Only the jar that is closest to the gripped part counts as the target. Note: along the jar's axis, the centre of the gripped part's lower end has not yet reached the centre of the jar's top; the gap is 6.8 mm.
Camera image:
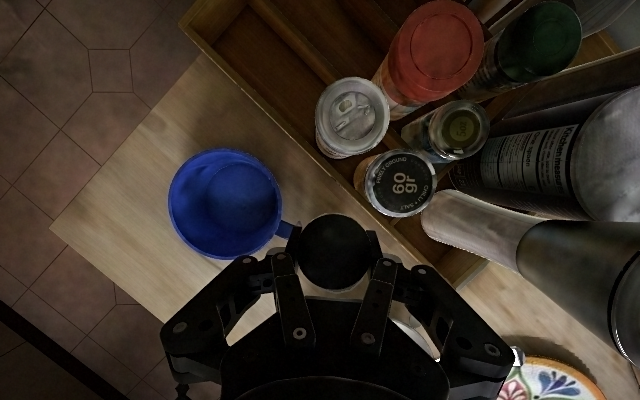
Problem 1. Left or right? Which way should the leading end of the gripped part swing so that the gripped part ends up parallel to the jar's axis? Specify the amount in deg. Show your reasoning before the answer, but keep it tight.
Leading end at (333, 247)
10 mm back along its center line: (333, 250)
If it were straight, that would be at (334, 252)
The difference has a component of 0.5 px left
At about 1.45 px/mm, that's 0.5 / 1.45 = 0.3 mm
Its tail end leans asin(0.3 / 10) = 2° that way, so its leading end points right
Final answer: 2 degrees left

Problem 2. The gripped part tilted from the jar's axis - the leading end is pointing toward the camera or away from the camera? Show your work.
If it were straight, the gripped part would be seen about 18° from end-on
It's seen about 11° from end-on
Its tail end leans 18 - 11 = 7° toward the camera, so its leading end points away from the camera
Final answer: Away

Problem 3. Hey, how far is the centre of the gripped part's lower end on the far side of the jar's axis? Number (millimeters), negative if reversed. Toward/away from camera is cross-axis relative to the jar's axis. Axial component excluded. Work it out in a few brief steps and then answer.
Leading end at (333, 247), jar at (337, 266)
Gap along the axis ≈ 6.8 mm
Pushed straight on, it lands at (332, 245)
Its miss has a component of 21.5 px toward the camera
Scale that way ≈ 1.27 px/mm
Offset = 21.5 / 1.27 = 16.9 mm
Final answer: -16.9
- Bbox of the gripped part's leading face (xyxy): [298, 212, 368, 283]
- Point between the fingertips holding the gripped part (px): (333, 238)
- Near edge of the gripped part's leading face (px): (325, 213)
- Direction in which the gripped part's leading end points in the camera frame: [0.04, -0.01, 1.00]
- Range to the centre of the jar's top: 19.9 cm
